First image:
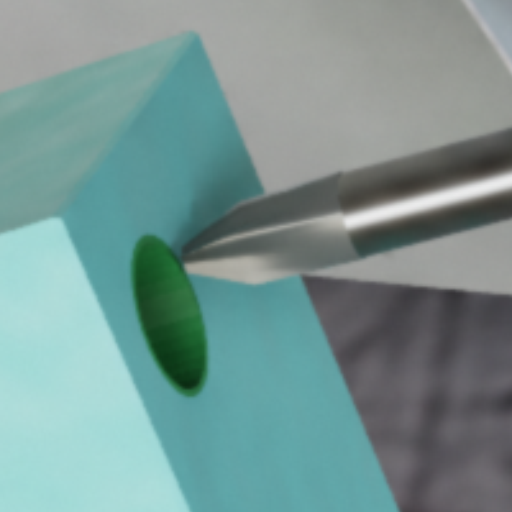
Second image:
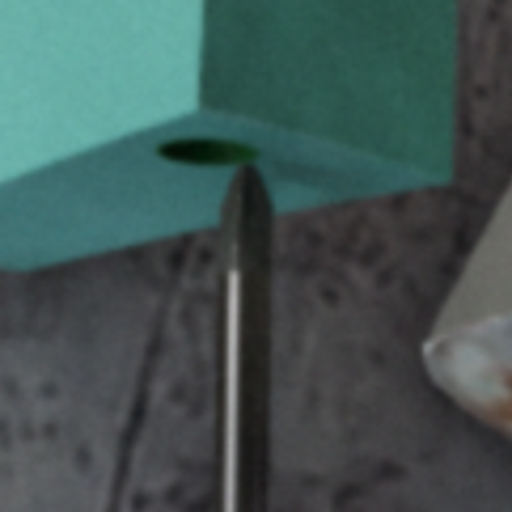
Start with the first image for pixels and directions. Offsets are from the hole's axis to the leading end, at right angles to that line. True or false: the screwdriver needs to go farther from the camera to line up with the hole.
False
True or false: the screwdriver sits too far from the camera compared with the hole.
True
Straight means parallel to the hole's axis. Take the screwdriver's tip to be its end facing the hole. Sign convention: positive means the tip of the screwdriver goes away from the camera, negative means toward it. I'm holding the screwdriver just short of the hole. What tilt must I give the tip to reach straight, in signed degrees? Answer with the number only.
6
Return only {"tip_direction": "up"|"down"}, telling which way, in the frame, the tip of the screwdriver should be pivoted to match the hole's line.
{"tip_direction": "down"}
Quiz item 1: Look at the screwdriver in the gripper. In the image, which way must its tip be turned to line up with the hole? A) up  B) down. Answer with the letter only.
B
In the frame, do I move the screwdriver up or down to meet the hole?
down
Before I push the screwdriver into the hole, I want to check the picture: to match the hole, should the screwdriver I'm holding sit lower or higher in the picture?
lower
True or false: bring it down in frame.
True
